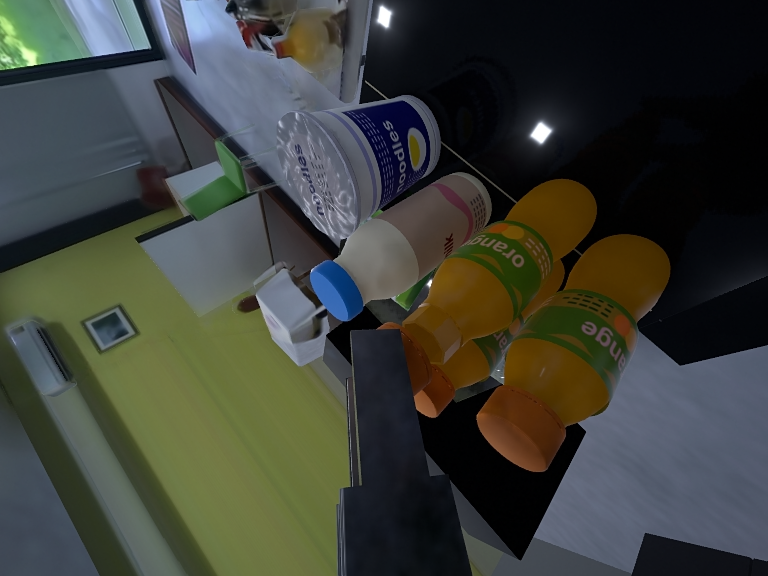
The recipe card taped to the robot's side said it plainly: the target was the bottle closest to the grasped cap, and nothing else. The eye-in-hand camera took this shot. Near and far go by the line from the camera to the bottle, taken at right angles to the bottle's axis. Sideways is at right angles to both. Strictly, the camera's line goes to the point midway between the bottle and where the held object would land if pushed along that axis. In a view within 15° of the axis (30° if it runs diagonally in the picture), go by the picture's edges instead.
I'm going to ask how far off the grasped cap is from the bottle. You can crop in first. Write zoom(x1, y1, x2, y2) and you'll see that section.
zoom(350, 280, 470, 400)
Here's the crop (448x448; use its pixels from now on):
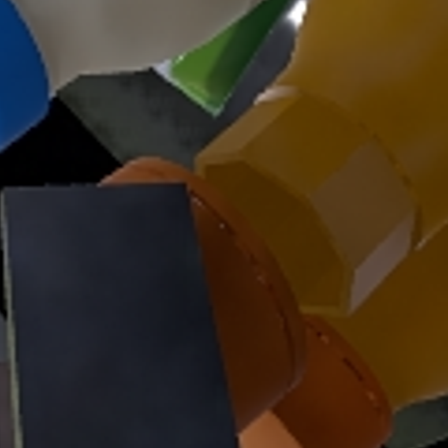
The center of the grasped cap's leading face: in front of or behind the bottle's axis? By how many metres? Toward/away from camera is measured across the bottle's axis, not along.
0.0020 m in front
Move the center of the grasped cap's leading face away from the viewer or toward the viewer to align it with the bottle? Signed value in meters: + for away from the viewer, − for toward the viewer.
0.0020
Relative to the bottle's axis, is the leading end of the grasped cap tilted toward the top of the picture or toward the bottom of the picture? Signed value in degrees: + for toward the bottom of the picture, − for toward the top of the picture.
5.2
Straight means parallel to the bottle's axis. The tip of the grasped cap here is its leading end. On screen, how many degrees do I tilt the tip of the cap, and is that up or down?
5.2°, up
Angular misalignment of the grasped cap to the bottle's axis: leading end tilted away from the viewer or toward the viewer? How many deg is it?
4.3° away
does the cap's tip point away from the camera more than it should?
yes
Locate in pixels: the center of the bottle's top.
(269, 235)
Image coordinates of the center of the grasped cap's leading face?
(206, 274)
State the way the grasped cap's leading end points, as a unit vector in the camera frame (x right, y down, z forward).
[0.74, -0.43, 0.51]
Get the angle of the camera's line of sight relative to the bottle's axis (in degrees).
63.1
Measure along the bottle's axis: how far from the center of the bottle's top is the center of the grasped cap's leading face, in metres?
0.0107 m
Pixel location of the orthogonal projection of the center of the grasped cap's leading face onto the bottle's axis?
(212, 290)
